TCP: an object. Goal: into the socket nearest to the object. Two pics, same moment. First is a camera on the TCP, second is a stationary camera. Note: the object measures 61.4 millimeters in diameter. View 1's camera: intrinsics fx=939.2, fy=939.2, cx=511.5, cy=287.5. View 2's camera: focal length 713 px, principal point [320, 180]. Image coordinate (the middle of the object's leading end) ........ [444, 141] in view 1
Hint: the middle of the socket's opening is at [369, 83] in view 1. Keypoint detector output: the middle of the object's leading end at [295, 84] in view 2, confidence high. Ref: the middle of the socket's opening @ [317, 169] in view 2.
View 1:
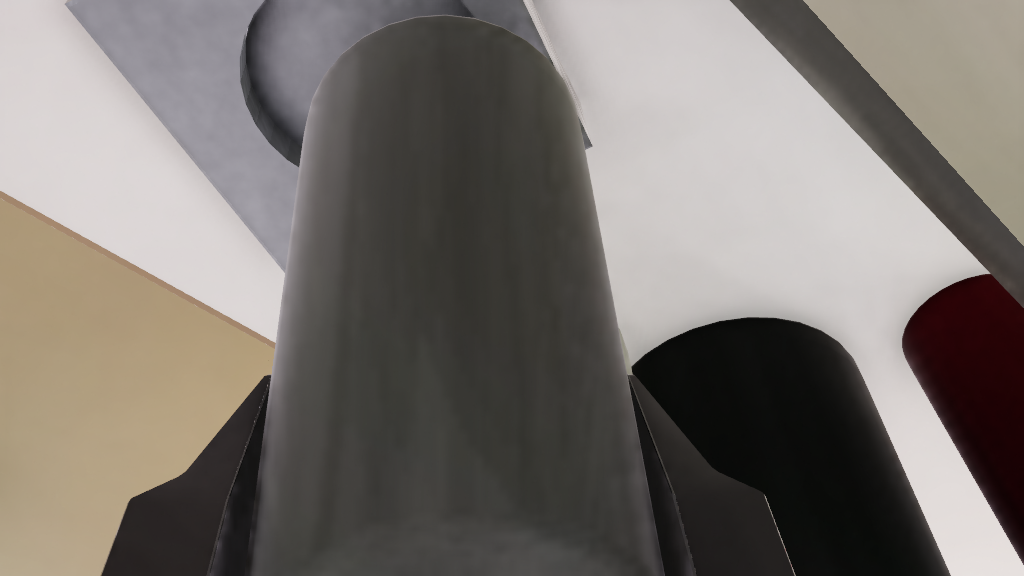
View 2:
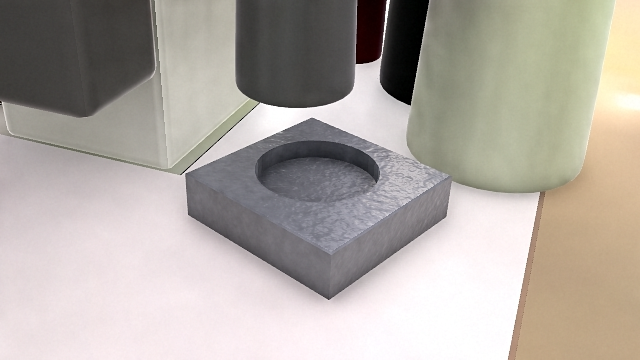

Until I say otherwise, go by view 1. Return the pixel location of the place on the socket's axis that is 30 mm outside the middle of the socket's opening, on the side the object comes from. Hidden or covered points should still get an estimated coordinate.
[364, 141]

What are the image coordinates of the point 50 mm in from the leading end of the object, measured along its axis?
[448, 276]

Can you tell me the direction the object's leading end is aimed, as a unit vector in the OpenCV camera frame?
[-0.07, -0.63, 0.78]

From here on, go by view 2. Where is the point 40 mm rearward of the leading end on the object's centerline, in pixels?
[296, 9]

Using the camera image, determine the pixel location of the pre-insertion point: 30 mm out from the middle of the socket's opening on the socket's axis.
[319, 118]

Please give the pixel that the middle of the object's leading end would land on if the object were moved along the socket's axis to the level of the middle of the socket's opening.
[293, 154]

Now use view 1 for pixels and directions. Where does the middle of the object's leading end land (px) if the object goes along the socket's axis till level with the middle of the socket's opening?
[440, 60]

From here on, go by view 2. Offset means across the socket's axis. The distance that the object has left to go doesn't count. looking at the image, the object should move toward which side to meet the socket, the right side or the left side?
the right side

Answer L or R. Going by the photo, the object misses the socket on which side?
L

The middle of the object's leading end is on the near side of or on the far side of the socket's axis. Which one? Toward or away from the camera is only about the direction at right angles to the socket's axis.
far side

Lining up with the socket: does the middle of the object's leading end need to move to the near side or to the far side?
near side
